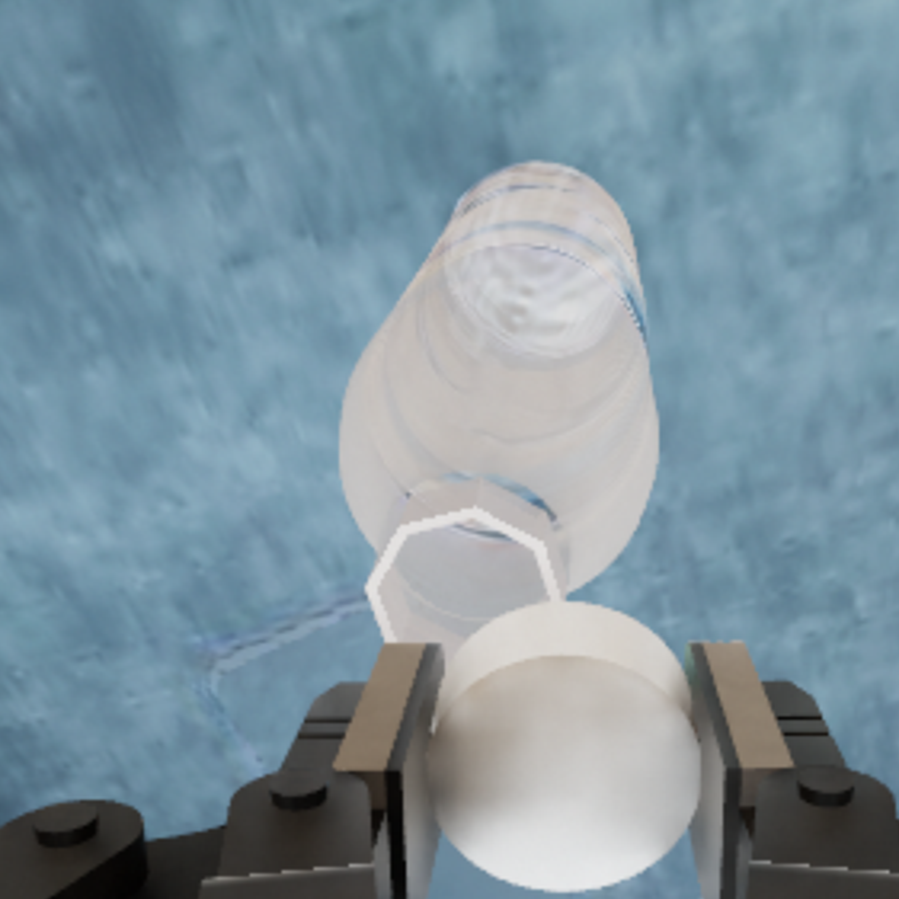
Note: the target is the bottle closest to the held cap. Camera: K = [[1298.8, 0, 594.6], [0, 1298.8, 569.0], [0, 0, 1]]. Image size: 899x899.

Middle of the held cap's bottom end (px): x=564, y=717
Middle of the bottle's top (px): x=465, y=599
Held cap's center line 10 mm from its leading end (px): x=564, y=763
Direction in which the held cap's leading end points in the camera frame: [-0.02, -0.40, 0.91]
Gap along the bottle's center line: 14.1 mm
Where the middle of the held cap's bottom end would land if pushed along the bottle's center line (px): x=567, y=662
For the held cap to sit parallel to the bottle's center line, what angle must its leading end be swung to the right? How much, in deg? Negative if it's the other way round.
1
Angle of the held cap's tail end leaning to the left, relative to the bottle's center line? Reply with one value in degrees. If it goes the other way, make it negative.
-1
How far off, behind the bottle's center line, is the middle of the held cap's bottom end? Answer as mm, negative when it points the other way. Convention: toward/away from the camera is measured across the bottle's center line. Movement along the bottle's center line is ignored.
7.0
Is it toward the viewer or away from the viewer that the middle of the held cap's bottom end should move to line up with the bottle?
Toward
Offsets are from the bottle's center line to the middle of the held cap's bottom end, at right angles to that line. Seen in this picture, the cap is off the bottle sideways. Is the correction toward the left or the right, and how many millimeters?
Toward the left, 13.8 mm
